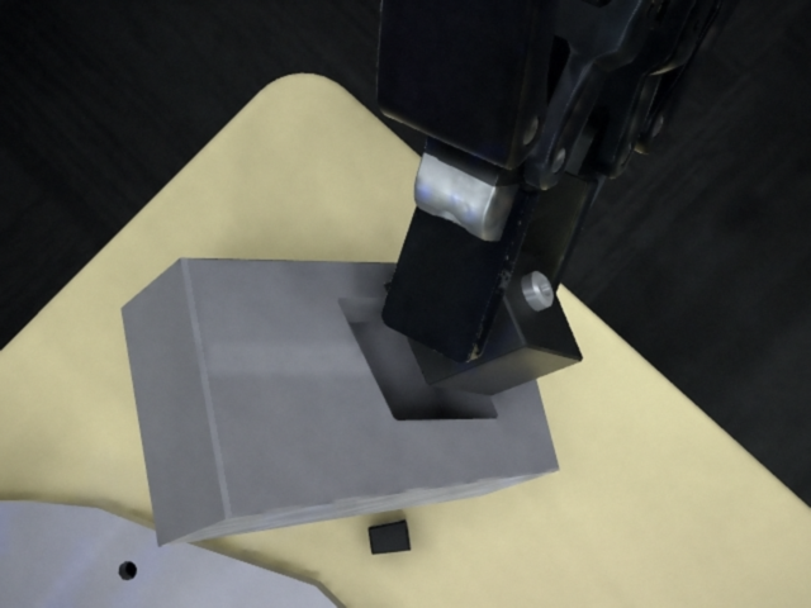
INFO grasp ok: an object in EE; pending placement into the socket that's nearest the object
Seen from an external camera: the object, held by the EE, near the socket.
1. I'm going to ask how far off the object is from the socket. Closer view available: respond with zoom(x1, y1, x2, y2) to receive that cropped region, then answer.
zoom(210, 220, 580, 590)
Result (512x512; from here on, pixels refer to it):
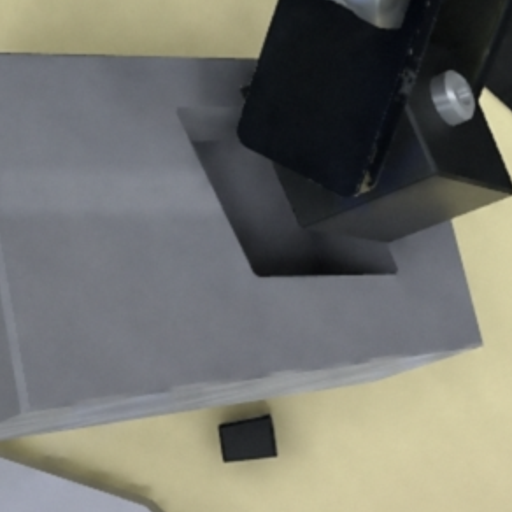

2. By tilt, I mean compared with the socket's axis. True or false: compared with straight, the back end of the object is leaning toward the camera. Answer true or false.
false

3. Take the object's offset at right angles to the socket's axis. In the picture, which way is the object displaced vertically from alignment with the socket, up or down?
Up

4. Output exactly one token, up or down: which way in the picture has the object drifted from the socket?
up

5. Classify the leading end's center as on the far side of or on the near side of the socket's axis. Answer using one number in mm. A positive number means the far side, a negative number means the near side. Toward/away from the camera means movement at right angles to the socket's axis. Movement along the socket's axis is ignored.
+1.2

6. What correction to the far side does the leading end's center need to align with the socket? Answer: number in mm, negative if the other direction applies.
-1.2

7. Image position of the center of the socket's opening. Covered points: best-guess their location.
(290, 193)

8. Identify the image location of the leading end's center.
(314, 168)

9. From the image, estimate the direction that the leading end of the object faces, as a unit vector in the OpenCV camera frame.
[-0.79, 0.36, 0.51]

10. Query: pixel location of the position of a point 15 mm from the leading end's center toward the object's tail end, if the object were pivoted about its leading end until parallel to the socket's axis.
(375, 137)

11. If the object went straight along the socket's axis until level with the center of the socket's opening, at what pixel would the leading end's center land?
(290, 181)

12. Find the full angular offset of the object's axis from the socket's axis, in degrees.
17
